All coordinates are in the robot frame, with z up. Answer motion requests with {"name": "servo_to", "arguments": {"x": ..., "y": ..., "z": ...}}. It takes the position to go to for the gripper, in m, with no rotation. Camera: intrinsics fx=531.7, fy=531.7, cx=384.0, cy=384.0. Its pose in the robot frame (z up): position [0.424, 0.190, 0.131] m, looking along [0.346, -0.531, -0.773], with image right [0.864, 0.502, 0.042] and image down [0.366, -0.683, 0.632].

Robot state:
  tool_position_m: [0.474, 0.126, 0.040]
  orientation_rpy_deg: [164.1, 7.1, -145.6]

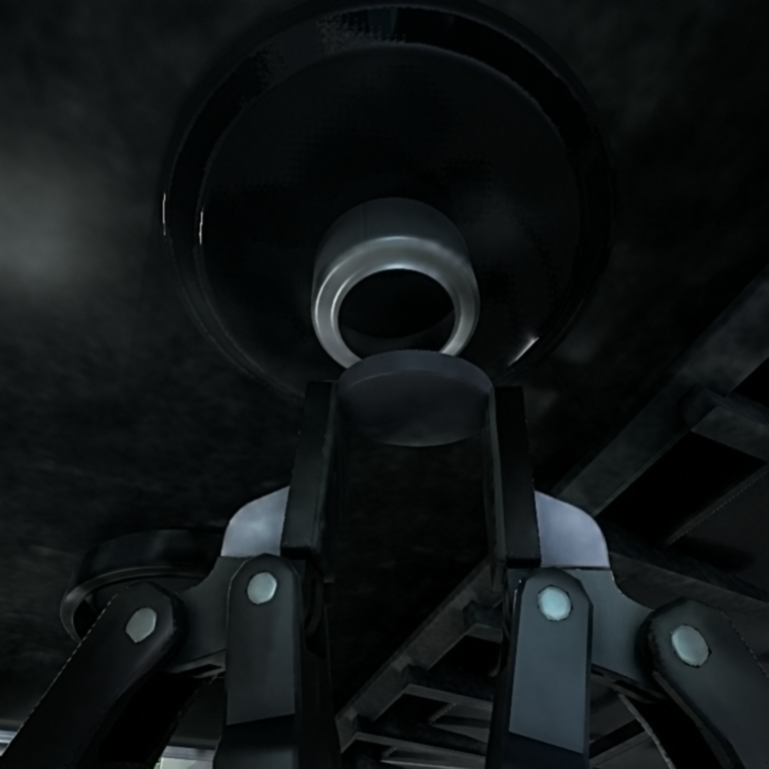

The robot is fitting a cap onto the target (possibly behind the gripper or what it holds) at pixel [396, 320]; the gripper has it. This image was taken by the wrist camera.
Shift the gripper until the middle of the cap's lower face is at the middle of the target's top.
{"name": "servo_to", "arguments": {"x": 0.471, "y": 0.126, "z": 0.013}}

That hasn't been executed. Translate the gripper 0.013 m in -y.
{"name": "servo_to", "arguments": {"x": 0.474, "y": 0.113, "z": 0.040}}

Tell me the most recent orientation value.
[164.1, 7.1, -145.6]
